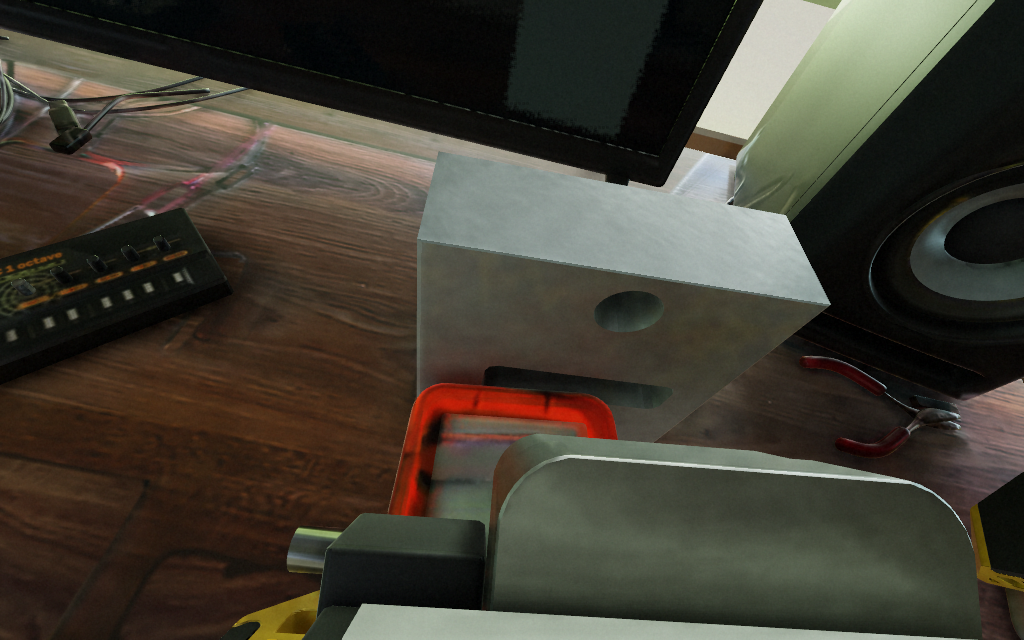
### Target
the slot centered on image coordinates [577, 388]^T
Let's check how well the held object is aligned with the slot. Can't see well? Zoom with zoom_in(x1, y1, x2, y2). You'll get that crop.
zoom_in(170, 60, 750, 640)
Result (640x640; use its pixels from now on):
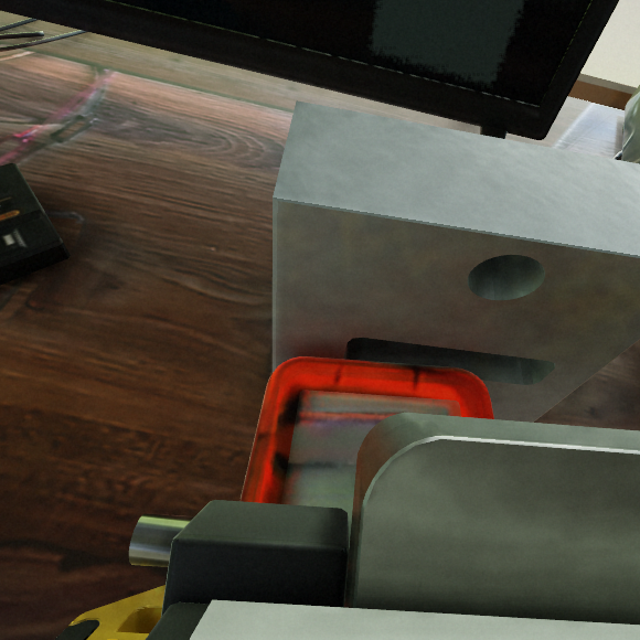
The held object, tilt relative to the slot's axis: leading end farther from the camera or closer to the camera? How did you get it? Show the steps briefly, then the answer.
Leading end at [379, 373]
20 mm back along its center line: [378, 419]
If it were straight, that would be at [377, 423]
The difference has a component of 3.8 px closer to the camera
At about 1.01 px/mm, that's 3.8 / 1.01 = 3.8 mm
Its tail end leans asin(3.8 / 20) = 11° that way, so its leading end points farther from the camera
So: Farther
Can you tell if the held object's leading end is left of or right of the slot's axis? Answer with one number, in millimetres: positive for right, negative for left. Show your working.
Leading end at [379, 373], slot at [449, 362]
Gap along the axis ≈ 5.0 mm
Pushed straight in, it lands at [379, 362]
Its miss has a component of 69.4 px left
Scale that way ≈ 2.53 px/mm
Offset = 69.4 / 2.53 = 27.4 mm
So: -27.4
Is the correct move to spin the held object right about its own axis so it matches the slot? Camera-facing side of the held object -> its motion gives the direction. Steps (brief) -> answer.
Across its leading end, its midline runs from [292, 367] to [464, 380]
Matched to the slot, that would run from [292, 362] to [462, 384]
So it's rolled about 6° left
So: Yes
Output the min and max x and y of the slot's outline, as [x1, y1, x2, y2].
[341, 335, 561, 386]
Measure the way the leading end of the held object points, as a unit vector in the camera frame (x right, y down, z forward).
[0.02, -0.68, 0.73]
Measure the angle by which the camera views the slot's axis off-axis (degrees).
63 deg
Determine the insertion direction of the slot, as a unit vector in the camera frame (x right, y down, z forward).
[0.04, -0.81, 0.59]
